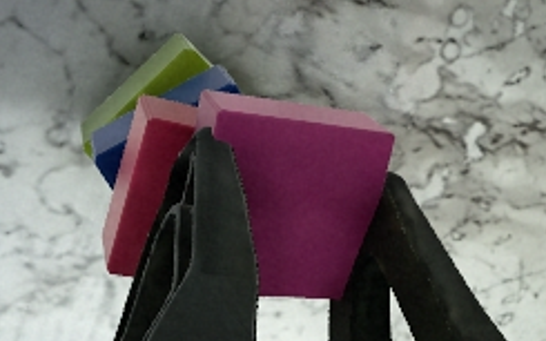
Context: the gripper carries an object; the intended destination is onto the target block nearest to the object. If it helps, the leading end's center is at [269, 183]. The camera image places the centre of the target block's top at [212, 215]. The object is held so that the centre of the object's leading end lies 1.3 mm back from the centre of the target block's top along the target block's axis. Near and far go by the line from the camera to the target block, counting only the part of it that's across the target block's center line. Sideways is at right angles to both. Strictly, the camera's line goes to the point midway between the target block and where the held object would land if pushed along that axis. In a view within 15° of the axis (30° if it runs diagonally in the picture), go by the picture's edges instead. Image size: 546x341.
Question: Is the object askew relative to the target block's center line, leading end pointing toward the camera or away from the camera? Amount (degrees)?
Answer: Away, 2°

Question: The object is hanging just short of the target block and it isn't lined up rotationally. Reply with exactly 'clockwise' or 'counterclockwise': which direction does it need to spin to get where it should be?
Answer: clockwise

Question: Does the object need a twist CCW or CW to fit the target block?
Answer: It needs a 6° twist CW.

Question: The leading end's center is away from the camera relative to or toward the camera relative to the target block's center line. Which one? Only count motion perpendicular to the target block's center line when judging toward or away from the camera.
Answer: Toward

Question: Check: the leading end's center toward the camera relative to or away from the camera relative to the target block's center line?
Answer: Toward

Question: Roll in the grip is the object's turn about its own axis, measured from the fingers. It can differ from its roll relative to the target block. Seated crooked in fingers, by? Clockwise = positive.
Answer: -7°

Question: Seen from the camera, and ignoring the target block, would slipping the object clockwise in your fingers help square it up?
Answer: Yes

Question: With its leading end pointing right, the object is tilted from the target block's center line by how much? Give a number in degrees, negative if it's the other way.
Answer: -2

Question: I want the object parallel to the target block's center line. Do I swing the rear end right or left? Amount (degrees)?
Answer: Left, 2°

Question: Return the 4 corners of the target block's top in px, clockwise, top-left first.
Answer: [148, 116], [318, 155], [268, 301], [104, 276]

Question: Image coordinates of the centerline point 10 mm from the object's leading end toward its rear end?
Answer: [285, 203]

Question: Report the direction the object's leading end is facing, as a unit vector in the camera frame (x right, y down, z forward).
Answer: [-0.32, -0.32, 0.89]

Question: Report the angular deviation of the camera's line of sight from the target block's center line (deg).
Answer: 26°

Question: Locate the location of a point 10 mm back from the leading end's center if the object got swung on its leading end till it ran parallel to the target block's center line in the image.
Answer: [283, 206]

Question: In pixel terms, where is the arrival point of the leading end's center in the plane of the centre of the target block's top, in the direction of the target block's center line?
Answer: [267, 181]
